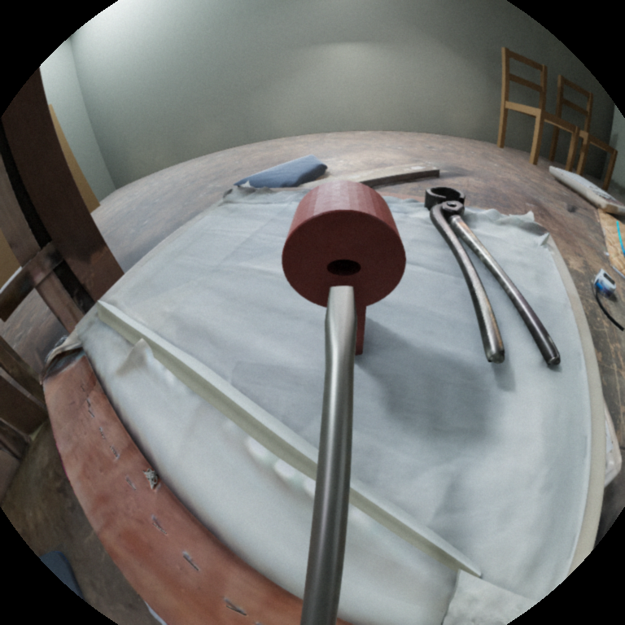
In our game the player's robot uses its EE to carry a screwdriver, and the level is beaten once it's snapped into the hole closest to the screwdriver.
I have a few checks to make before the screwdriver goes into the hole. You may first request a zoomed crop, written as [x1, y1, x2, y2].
[220, 180, 420, 380]
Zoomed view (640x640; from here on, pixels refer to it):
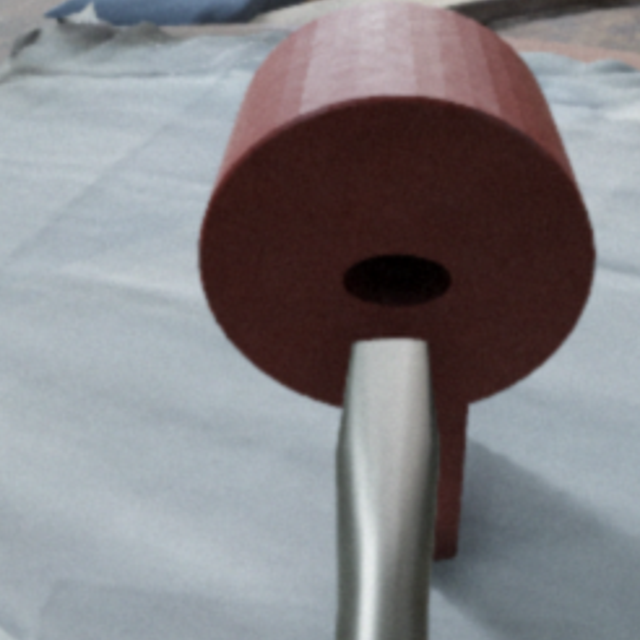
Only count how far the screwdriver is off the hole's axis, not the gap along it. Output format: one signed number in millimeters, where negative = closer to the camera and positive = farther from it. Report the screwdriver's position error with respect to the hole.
-5.7
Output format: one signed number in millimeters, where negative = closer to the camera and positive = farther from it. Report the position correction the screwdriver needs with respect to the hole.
5.7
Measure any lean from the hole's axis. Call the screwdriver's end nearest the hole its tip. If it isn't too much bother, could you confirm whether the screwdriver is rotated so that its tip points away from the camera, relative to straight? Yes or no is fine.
No
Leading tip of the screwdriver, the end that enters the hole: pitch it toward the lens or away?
Away
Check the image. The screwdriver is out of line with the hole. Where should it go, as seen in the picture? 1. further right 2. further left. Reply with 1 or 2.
1
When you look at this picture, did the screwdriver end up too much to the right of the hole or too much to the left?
left
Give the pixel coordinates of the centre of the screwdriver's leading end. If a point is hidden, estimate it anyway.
[389, 343]
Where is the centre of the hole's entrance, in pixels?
[397, 280]
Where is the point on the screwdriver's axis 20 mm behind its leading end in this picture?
[386, 505]
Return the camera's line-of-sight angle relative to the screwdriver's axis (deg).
44°
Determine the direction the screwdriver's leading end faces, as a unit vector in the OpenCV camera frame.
[0.09, -0.77, 0.63]
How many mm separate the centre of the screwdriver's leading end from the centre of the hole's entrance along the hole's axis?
17.8 mm
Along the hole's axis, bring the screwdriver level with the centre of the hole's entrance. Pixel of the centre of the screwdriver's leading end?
[390, 243]
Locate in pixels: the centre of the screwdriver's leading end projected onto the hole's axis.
[397, 382]
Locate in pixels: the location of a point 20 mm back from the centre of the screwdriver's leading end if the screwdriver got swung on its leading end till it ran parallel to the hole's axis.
[387, 499]
